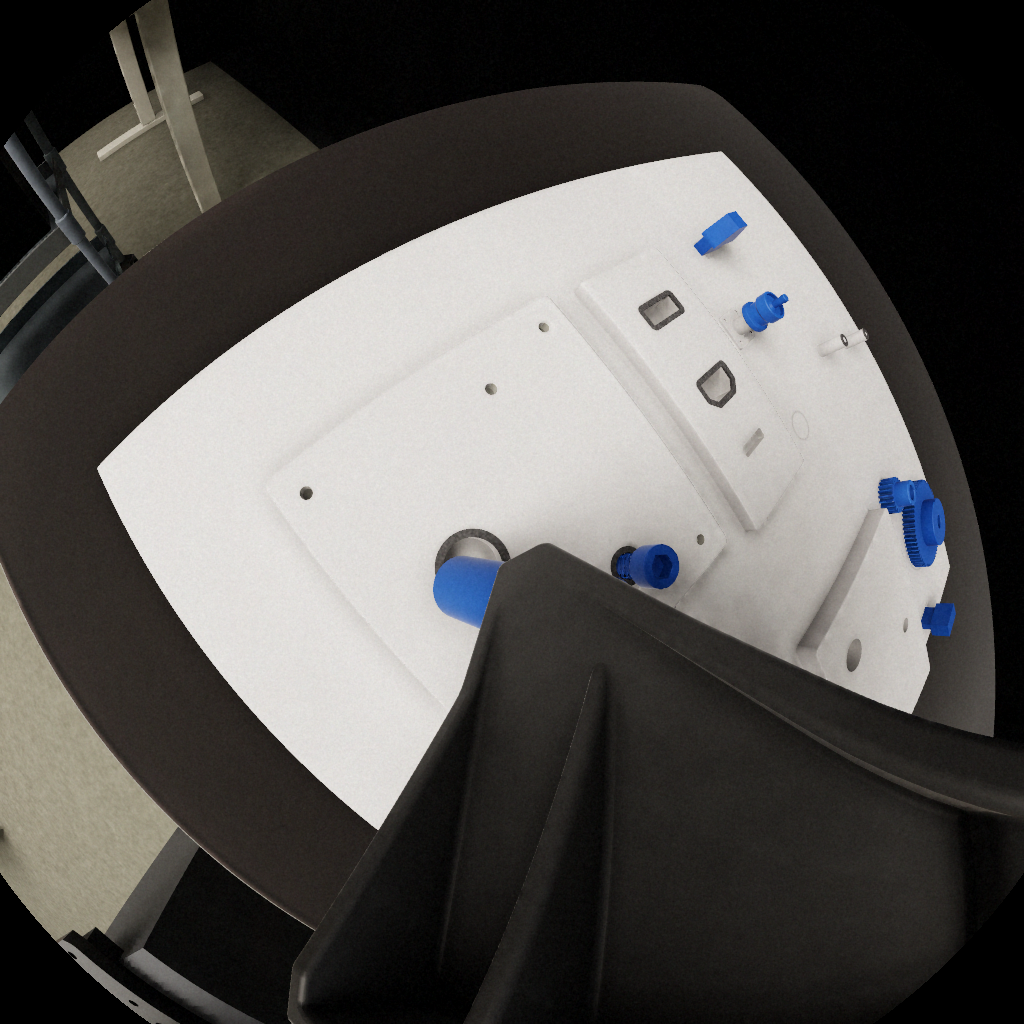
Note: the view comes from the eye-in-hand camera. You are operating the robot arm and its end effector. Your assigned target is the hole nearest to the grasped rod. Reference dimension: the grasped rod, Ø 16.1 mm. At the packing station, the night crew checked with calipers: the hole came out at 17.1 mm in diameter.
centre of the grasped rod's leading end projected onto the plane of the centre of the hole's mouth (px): (455, 584)
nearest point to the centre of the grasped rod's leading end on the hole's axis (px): (480, 568)
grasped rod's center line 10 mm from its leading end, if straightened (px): (467, 589)
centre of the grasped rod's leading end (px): (460, 587)
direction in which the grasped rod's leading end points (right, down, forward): [-0.58, 0.01, 0.81]
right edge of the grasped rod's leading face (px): (487, 585)
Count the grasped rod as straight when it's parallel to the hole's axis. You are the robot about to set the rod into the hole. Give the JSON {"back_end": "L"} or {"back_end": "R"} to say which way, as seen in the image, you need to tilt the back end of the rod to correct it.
{"back_end": "L"}
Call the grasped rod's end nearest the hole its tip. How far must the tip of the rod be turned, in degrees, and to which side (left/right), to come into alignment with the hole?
20 degrees, right
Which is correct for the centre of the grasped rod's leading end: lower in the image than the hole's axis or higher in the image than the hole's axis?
lower
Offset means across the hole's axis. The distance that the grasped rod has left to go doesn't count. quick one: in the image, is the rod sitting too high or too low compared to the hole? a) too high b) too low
b
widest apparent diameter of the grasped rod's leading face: 63 px
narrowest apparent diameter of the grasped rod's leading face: 54 px
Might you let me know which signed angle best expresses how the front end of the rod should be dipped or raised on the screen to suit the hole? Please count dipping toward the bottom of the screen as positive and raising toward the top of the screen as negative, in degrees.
+4°
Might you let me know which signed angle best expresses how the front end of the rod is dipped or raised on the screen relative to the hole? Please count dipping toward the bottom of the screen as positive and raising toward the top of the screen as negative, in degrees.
-4°
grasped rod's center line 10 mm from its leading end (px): (481, 592)
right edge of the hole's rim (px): (503, 567)
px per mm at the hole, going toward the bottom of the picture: 3.6
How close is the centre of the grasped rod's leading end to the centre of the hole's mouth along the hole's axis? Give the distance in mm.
Can't tell exactly when looking along the axis: about 4 to 17 mm. A look from the side would help.
